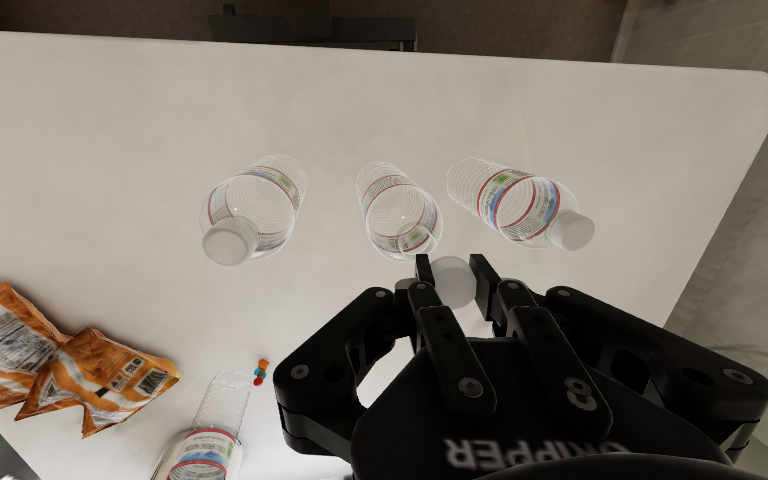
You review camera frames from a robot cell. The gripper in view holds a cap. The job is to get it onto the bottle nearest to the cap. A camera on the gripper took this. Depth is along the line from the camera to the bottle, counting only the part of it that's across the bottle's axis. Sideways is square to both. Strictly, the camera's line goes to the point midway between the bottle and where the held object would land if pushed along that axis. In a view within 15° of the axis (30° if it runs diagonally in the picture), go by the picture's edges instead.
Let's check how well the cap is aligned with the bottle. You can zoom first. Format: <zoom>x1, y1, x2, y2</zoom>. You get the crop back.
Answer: <zoom>360, 190, 510, 340</zoom>
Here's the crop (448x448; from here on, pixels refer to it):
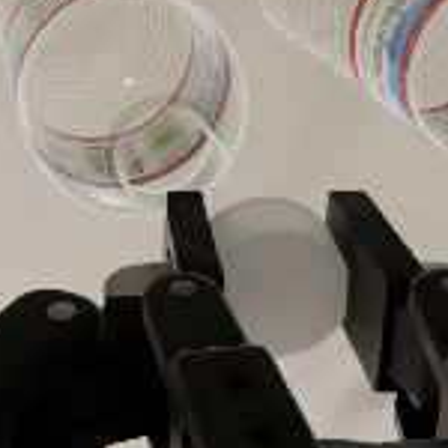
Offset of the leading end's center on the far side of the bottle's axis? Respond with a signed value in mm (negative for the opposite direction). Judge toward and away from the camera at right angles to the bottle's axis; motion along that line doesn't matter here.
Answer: 8.7
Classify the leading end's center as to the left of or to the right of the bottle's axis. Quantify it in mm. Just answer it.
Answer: right, 4.6 mm
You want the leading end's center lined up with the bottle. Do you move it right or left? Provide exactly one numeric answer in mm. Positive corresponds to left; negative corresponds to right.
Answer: 4.6
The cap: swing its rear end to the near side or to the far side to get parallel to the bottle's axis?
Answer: far side
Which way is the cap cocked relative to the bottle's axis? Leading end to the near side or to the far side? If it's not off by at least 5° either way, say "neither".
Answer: far side
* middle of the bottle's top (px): (163, 152)
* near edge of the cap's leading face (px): (227, 205)
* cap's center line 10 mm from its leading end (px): (271, 284)
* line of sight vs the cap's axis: 28.9°
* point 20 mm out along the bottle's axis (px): (187, 189)
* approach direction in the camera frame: [-0.16, -0.41, 0.90]
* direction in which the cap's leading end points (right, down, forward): [0.04, -0.33, 0.94]
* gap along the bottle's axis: 43.6 mm
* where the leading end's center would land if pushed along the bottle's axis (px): (196, 167)
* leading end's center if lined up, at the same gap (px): (222, 243)
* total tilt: 12.5°
